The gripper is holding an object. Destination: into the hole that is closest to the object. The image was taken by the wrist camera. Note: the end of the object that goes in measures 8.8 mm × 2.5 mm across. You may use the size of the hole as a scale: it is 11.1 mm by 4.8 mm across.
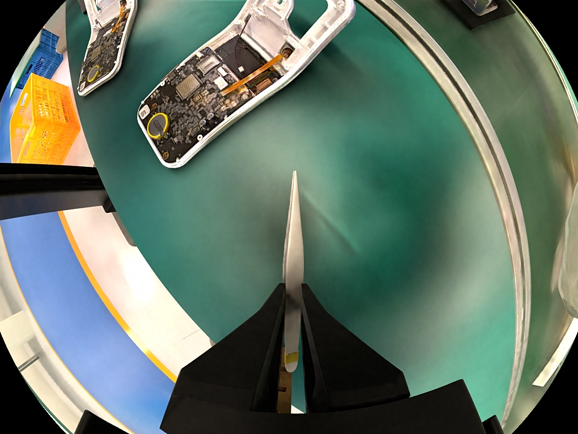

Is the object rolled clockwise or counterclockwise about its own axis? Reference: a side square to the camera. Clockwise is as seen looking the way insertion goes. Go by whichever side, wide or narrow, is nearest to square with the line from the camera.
Counterclockwise
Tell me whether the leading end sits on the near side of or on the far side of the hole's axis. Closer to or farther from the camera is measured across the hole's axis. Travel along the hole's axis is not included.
Far side
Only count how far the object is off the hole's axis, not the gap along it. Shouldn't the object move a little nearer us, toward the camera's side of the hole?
Yes
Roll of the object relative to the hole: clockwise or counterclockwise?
Counterclockwise
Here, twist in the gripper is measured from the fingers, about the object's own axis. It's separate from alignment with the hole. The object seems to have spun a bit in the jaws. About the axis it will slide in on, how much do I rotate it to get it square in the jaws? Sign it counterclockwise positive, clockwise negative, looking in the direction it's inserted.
-24°
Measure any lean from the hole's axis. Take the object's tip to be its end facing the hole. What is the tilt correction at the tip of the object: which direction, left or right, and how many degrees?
Left, 11°
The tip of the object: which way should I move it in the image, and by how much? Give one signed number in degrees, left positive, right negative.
11°
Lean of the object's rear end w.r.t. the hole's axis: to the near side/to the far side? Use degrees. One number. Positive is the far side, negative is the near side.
-4
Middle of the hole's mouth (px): (278, 388)
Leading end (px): (291, 371)
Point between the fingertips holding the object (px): (292, 291)
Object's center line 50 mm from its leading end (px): (291, 312)
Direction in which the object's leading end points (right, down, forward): [0.00, 0.99, 0.14]
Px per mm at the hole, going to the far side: 1.0
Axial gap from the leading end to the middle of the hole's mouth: 16.8 mm
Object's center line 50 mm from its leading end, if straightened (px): (309, 313)
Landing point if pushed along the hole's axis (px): (286, 385)
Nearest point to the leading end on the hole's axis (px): (283, 374)
